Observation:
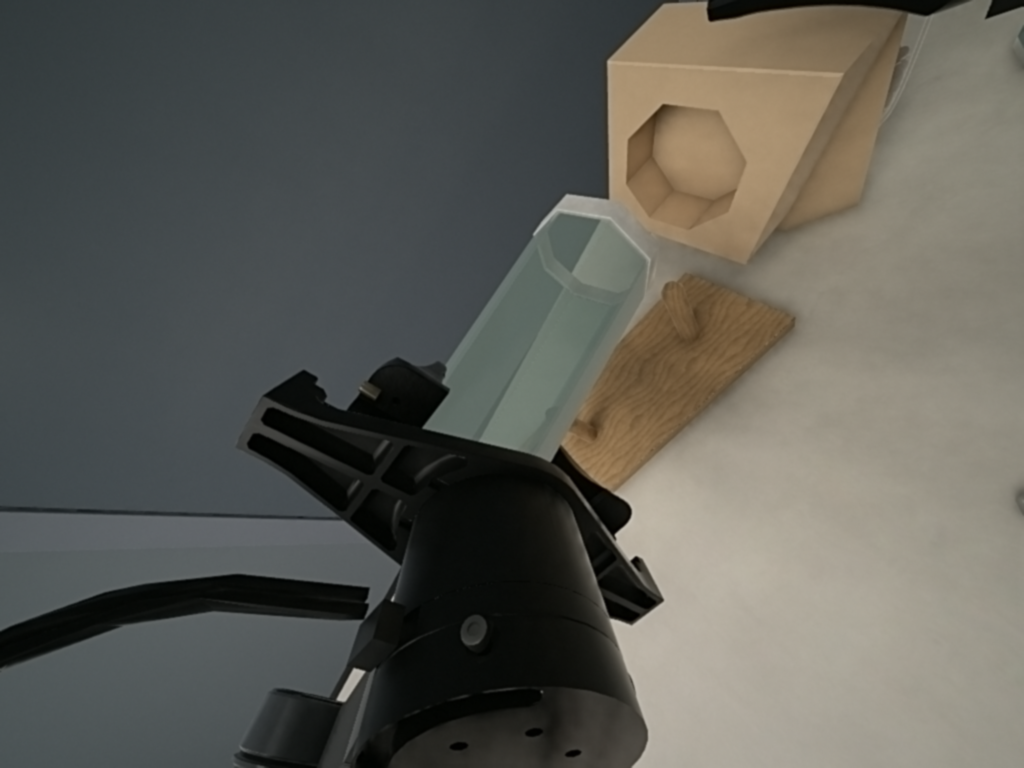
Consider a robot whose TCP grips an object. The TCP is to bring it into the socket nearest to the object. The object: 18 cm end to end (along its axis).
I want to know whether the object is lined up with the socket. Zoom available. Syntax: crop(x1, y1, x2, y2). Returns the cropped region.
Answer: crop(300, 70, 800, 570)
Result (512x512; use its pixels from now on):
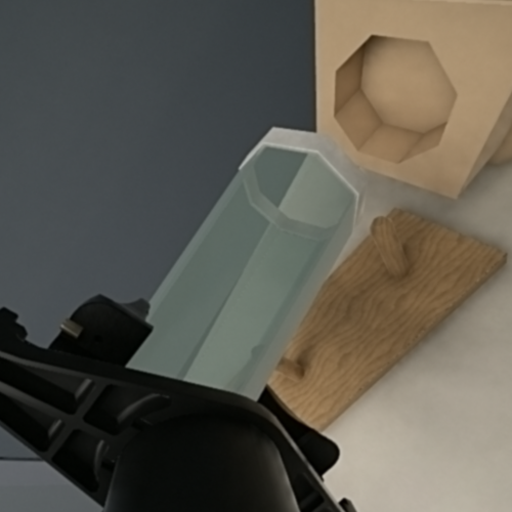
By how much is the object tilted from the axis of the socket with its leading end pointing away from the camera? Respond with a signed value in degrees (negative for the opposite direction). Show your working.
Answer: Leading end at (304, 185)
50 mm back along its center line: (266, 246)
If it were straight, that would be at (254, 240)
The difference has a component of 2.8 px closer to the camera
At about 0.61 px/mm, that's 2.8 / 0.61 = 4.6 mm
Its rear end leans asin(4.6 / 50) = 5° that way, so its leading end points farther from the camera
Final answer: 5
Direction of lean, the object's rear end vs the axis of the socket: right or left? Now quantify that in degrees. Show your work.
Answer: Leading end at (304, 185)
50 mm back along its center line: (266, 246)
If it were straight, that would be at (254, 240)
The difference has a component of 12.4 px right
At about 1.6 px/mm, that's 12.4 / 1.6 = 7.8 mm
Its rear end leans asin(7.8 / 50) = 9° that way, so its leading end points left
Final answer: Right, 9°
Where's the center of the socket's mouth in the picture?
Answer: (386, 107)
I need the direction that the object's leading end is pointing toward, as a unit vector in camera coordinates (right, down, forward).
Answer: [0.52, -0.83, 0.18]
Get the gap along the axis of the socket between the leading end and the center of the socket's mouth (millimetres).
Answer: 80.6 mm
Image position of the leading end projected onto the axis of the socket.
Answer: (311, 191)
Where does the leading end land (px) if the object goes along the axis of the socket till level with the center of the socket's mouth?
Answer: (379, 102)
